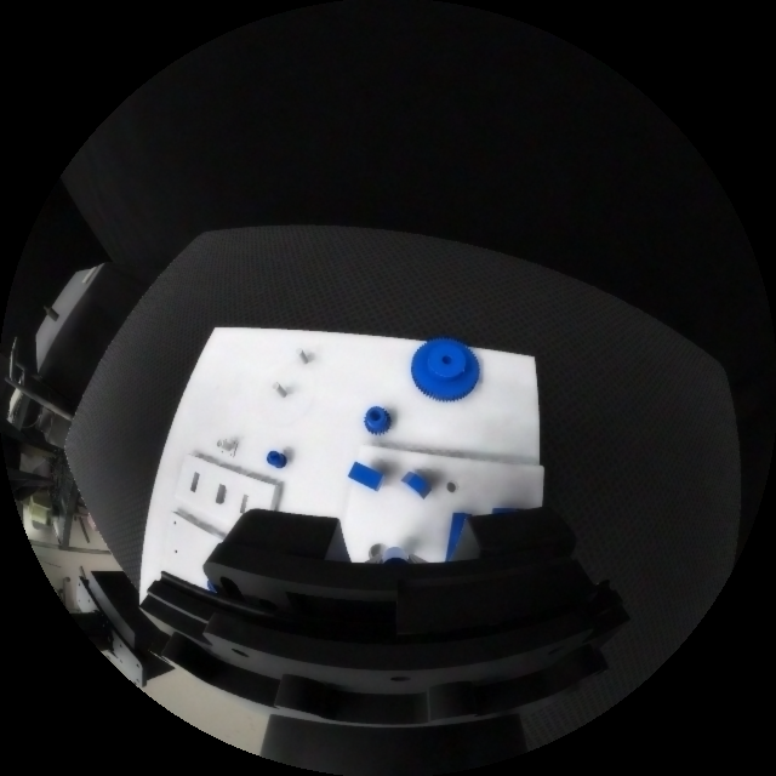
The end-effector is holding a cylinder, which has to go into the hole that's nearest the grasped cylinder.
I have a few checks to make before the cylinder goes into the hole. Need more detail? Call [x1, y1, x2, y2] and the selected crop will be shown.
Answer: [320, 480, 450, 610]
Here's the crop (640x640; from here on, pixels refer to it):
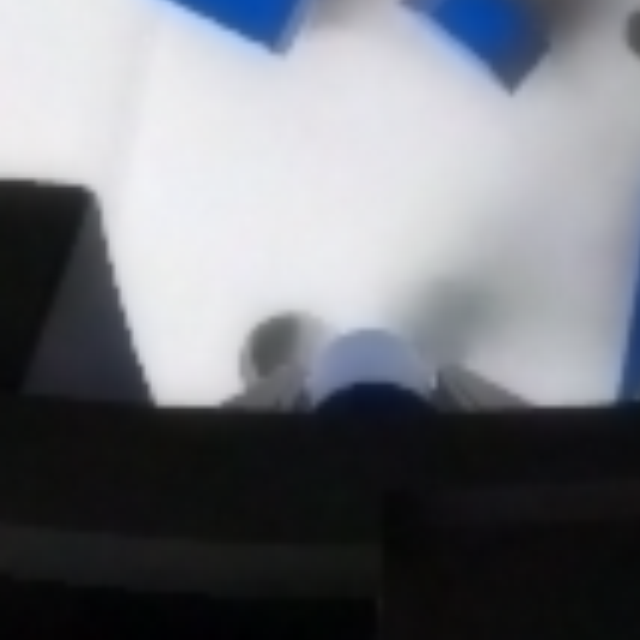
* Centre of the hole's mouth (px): (296, 366)
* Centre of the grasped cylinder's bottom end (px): (369, 381)
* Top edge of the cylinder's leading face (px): (368, 328)
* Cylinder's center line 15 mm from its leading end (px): (370, 399)
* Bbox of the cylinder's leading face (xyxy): [311, 328, 426, 434]
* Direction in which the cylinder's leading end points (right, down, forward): [0.01, 0.45, 0.89]
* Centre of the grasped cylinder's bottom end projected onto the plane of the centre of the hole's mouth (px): (373, 368)
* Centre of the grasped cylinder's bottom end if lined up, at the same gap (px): (287, 379)
